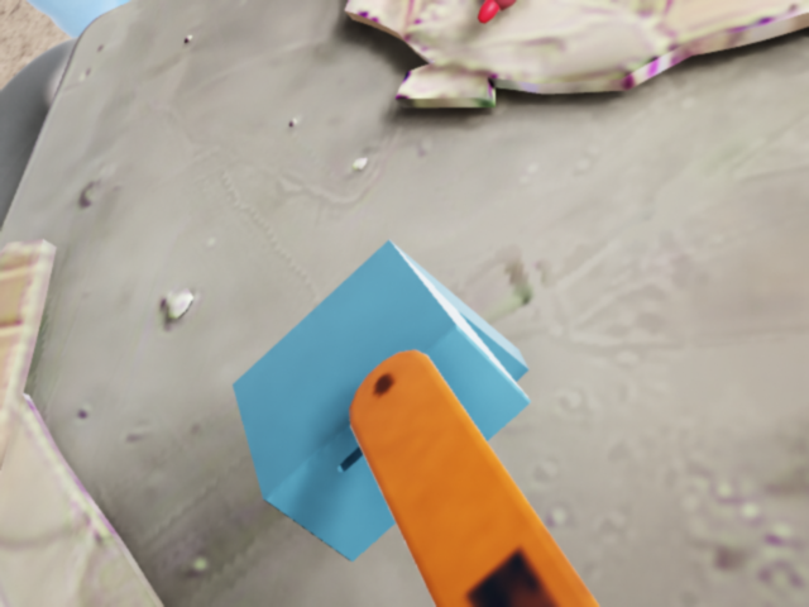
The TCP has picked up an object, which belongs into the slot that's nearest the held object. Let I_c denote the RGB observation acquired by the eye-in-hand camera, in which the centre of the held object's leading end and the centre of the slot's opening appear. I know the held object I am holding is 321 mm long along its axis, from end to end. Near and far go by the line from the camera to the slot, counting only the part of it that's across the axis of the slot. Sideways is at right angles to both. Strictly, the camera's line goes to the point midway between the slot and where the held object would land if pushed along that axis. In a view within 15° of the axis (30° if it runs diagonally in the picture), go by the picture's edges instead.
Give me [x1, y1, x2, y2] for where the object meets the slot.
[160, 147, 620, 607]
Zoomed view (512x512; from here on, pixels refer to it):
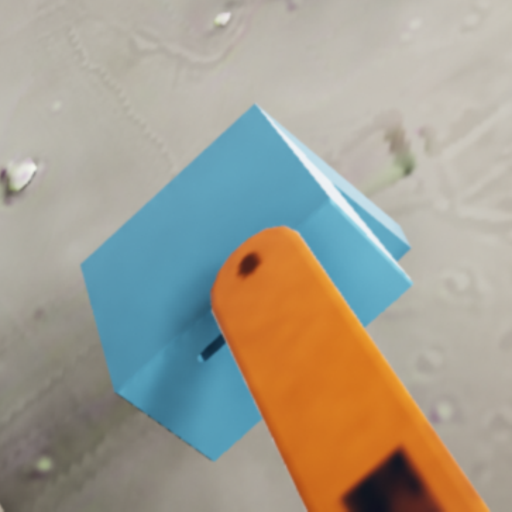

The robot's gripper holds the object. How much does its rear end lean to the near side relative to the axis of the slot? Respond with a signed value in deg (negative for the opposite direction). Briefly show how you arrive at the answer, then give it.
If it were straight, the object would be seen about 34° from end-on
It's seen about 35° from end-on
Its rear end leans 35 - 34 = 1° to the far side, so its leading end points to the near side
So: -1

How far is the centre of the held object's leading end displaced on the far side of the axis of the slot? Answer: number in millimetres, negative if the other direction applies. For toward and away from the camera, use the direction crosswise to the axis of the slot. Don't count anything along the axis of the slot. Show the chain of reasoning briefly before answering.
Leading end at (240, 247), slot at (239, 323)
Gap along the axis ≈ 1.6 mm
Pushed straight in, it lands at (237, 241)
Its miss has a component of 73.6 px to the near side
Scale that way ≈ 6.03 px/mm
Offset = 73.6 / 6.03 = 12.2 mm
So: -12.2
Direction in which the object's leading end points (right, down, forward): [-0.31, -0.44, 0.85]
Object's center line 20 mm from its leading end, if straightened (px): (289, 333)
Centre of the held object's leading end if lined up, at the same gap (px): (242, 329)
